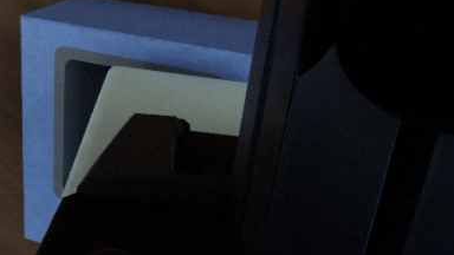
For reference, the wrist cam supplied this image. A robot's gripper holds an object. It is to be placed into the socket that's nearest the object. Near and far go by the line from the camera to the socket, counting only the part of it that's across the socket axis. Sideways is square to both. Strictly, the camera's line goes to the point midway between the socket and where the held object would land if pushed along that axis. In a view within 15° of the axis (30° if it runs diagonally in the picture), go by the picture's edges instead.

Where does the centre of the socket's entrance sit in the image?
x=129, y=143
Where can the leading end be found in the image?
x=173, y=145
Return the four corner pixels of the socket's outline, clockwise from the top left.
x=64, y=57, x=212, y=86, x=193, y=227, x=62, y=190
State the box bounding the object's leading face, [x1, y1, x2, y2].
[96, 63, 258, 222]
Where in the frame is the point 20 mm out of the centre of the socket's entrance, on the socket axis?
x=98, y=182
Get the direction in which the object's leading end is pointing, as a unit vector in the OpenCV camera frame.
[0.08, -0.25, 0.96]
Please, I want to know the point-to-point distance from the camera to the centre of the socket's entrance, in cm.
12.8 cm
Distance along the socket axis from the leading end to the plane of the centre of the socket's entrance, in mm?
5.7 mm
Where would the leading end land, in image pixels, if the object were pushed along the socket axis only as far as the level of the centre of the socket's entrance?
x=179, y=135
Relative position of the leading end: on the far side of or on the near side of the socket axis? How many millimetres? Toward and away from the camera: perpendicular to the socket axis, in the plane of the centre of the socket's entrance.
11.1 mm to the near side
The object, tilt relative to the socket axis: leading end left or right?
Left
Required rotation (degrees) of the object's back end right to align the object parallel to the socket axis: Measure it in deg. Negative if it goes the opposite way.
-10
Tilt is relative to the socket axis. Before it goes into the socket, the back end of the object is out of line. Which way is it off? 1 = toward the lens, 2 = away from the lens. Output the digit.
1
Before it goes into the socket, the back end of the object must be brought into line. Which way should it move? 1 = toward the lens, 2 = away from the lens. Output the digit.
2
